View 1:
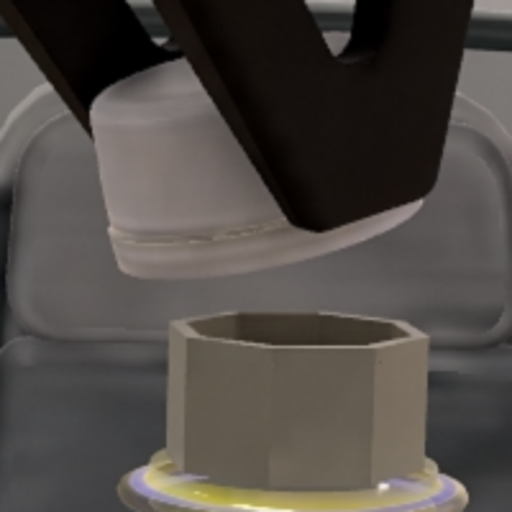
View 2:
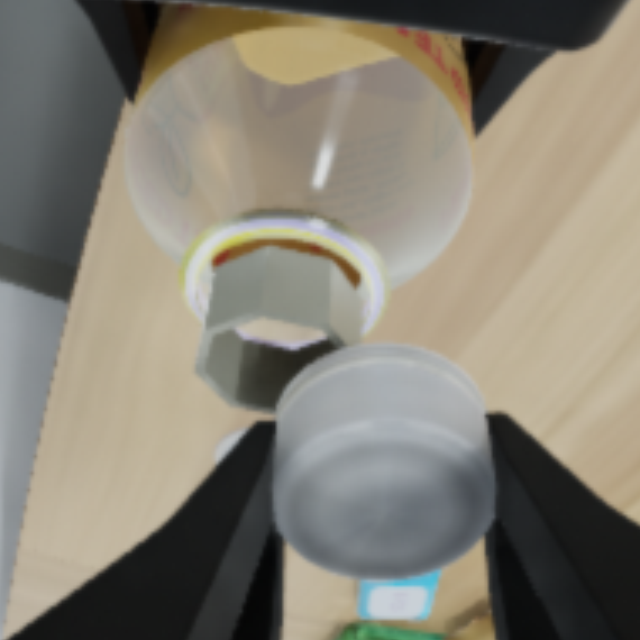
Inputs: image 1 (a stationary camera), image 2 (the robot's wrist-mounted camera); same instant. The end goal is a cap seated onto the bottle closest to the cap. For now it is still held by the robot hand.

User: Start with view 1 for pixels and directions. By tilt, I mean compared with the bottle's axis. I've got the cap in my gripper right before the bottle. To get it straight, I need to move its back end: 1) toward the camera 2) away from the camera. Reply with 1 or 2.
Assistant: 2
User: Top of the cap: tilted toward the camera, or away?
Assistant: Toward
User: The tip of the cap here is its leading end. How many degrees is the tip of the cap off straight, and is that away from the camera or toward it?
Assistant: 6.6°, away from the camera
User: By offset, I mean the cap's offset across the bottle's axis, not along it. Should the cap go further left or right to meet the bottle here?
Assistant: right
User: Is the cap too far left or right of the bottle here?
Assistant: left
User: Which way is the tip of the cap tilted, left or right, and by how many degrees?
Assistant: Right, 14.0 degrees
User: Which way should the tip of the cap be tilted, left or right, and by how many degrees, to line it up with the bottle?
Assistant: Left, 14.0 degrees
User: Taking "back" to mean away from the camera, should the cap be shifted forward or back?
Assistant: forward
